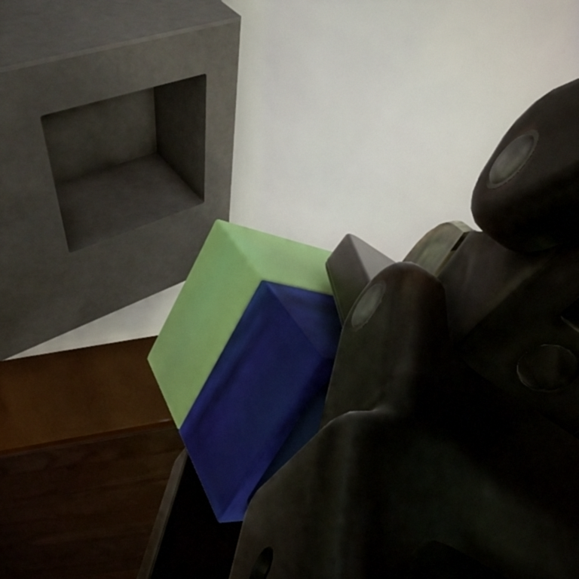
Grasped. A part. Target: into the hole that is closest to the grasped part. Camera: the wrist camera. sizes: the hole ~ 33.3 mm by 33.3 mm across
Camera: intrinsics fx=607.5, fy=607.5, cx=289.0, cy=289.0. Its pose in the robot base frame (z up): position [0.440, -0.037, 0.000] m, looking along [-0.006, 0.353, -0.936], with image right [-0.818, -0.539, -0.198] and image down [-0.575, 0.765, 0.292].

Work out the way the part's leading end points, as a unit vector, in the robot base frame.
[0.68, 0.06, -0.73]
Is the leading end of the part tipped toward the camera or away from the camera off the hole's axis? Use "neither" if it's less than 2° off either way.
away
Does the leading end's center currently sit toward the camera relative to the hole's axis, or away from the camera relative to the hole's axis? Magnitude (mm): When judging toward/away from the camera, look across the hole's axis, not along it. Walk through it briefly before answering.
Leading end at [249, 304], hole at [135, 166]
Gap along the axis ≈ 33.7 mm
Pushed straight in, it lands at [164, 207]
Its miss has a component of 49.9 px away from the camera
Scale that way ≈ 3.35 px/mm
Offset = 49.9 / 3.35 = 14.9 mm
So: away, 14.9 mm
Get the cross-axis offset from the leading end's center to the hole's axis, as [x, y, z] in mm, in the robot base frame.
[6.6, -7.8, 10.9]
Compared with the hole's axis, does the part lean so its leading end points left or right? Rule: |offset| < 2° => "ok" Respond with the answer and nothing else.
right
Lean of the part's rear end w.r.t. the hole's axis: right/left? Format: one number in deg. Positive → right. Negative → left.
-5
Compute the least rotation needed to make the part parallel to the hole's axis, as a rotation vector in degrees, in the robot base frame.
[-2, -16, -3]
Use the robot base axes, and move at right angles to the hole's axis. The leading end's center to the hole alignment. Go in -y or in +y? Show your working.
Move right ≈ 1.0 mm, along [-0.24, -0.88, -0.40]
Move away from the camera ≈ -14.9 mm, along [-0.46, 0.47, -0.76]
y: 1.0 × -0.88 + -14.9 × 0.47 = -7.9 mm
So: -y
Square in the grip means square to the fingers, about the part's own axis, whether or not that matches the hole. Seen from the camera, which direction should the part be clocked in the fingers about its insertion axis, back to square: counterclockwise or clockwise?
clockwise
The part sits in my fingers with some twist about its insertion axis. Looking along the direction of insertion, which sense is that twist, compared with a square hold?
Counterclockwise
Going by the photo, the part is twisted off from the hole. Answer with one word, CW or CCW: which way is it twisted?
CW
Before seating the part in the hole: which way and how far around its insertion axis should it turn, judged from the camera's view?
counterclockwise 31°
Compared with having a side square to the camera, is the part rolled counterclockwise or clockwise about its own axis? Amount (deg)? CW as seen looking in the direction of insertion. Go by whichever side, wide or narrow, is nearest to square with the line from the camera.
counterclockwise, 35°
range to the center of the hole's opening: 13.1 cm
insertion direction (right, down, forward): [-0.60, -0.64, 0.48]
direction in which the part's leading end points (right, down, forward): [-0.44, -0.56, 0.70]
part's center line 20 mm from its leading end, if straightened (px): [310, 376]
